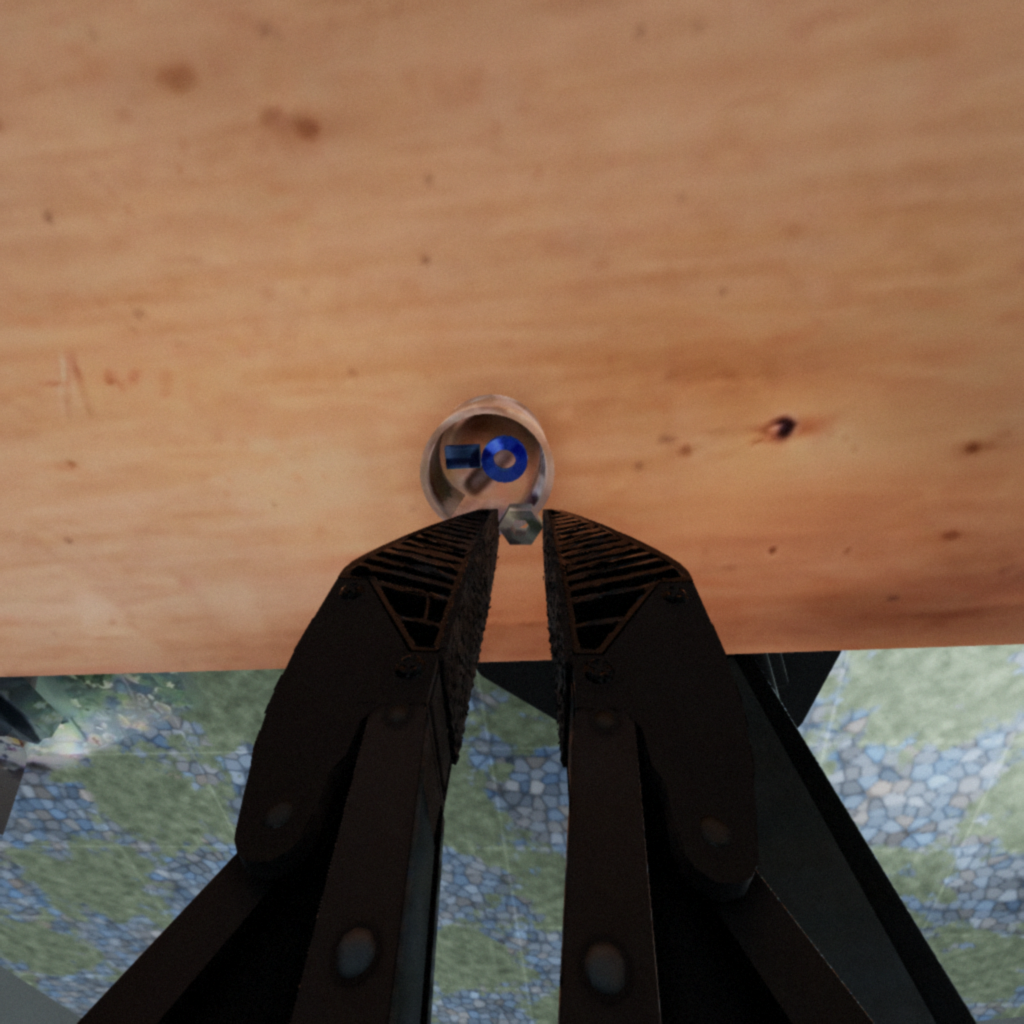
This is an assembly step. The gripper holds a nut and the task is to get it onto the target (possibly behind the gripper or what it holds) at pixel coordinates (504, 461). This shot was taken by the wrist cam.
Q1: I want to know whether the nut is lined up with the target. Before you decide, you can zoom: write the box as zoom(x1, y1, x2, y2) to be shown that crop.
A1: zoom(440, 410, 600, 570)
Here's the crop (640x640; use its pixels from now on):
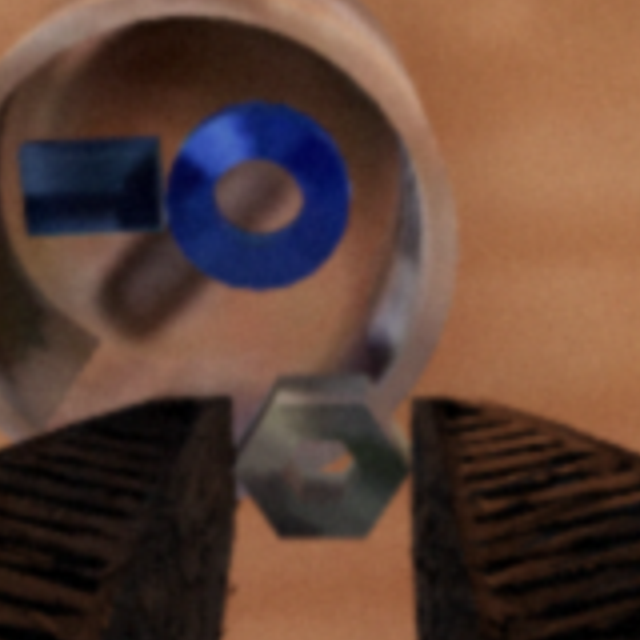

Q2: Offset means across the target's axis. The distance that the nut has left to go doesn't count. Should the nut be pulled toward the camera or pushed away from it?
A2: pulled

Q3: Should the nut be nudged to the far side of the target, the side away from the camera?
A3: No

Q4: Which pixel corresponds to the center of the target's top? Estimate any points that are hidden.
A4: [256, 204]

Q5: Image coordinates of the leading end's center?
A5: [323, 441]

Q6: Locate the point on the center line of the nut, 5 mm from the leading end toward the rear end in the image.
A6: [321, 472]

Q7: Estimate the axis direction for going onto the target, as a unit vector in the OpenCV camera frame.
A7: [0.06, -0.40, 0.91]

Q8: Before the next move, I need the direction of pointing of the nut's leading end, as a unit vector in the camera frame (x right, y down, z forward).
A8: [0.05, -0.44, 0.90]

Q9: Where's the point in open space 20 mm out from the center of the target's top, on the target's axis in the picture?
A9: [237, 282]

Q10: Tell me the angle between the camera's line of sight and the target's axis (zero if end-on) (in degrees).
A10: 18°

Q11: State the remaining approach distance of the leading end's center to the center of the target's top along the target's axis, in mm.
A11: 25 mm

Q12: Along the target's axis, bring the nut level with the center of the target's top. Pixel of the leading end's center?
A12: [335, 323]
